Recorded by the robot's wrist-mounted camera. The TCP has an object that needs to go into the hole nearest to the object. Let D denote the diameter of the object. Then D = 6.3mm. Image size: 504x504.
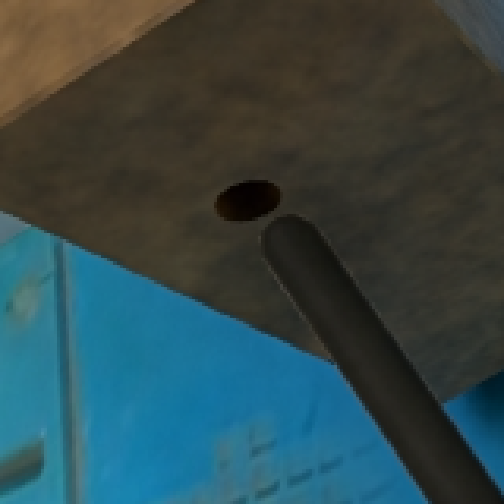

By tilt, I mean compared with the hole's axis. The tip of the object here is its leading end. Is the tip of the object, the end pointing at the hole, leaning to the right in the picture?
No
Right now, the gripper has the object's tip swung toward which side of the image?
Left
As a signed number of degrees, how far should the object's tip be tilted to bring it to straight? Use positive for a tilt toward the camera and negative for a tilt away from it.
-8.9°
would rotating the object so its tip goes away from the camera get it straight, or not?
yes
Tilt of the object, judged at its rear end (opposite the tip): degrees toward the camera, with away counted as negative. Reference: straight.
-8.9°
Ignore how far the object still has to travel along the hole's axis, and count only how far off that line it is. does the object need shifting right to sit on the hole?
no
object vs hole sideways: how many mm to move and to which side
2.0 mm, left
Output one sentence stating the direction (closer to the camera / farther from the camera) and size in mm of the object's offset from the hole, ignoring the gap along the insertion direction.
The object is 7.2 mm closer to the camera.
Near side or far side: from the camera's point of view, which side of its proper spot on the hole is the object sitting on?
Near side
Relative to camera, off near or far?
Near
